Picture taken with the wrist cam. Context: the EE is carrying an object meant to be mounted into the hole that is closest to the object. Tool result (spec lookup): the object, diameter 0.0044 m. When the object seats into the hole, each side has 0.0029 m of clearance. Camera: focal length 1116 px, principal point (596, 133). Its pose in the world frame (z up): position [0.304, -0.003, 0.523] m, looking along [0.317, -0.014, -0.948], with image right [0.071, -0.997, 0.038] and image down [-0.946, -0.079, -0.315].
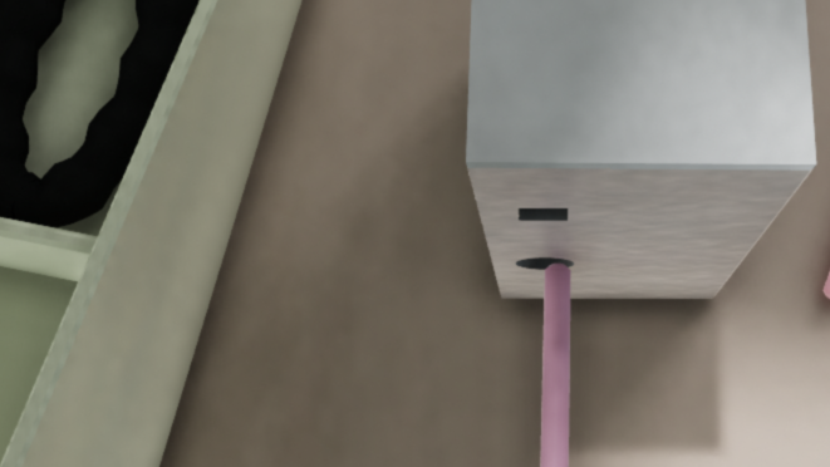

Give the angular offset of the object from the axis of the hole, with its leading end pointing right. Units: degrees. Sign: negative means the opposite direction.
1
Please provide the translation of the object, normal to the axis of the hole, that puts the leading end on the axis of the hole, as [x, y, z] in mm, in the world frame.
[-0.2, 2.2, -4.3]
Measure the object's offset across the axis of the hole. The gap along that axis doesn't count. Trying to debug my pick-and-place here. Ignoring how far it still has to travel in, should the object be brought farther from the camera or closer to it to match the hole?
Farther
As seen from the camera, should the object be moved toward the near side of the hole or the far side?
far
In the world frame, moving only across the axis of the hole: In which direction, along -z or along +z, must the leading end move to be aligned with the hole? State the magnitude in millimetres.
4.3 mm -z
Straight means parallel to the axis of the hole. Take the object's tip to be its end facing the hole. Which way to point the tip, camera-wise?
Toward the camera.
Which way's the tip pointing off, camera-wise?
Away from the camera.
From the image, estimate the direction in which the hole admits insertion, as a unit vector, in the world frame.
[1.00, 0.07, 0.00]
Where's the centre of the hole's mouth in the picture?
(545, 263)
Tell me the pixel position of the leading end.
(557, 266)
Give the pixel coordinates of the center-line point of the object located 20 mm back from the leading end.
(555, 382)
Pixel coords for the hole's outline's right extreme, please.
(574, 263)
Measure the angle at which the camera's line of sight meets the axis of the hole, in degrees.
78
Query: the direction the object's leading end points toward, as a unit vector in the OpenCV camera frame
[0.00, -0.88, 0.48]
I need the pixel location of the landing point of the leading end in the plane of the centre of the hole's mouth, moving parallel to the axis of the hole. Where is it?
(557, 258)
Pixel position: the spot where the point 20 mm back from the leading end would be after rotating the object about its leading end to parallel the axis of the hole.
(556, 386)
